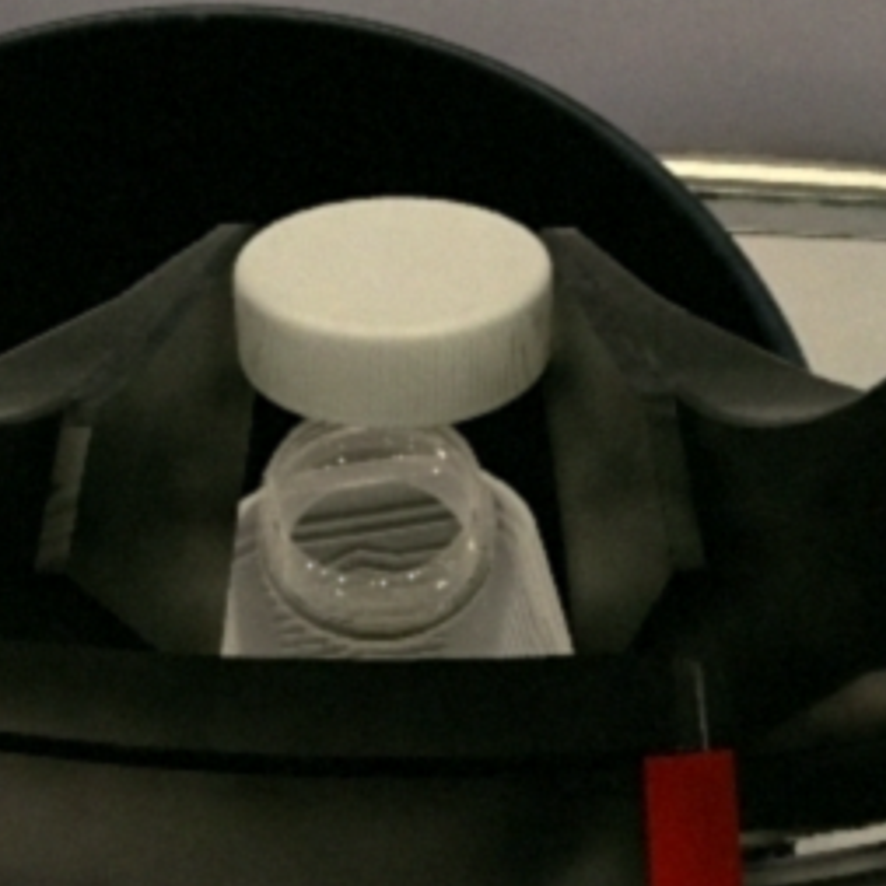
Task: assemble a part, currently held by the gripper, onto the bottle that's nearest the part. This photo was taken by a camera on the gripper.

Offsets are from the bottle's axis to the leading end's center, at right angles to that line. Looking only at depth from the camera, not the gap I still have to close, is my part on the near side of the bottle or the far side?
It's on the near side.
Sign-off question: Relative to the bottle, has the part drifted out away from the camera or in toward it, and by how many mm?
In toward the camera, 2 mm
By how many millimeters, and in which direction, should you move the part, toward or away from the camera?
2 mm away from the camera
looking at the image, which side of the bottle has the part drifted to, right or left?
right
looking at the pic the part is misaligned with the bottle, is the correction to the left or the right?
to the left
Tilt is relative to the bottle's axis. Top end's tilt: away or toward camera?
away
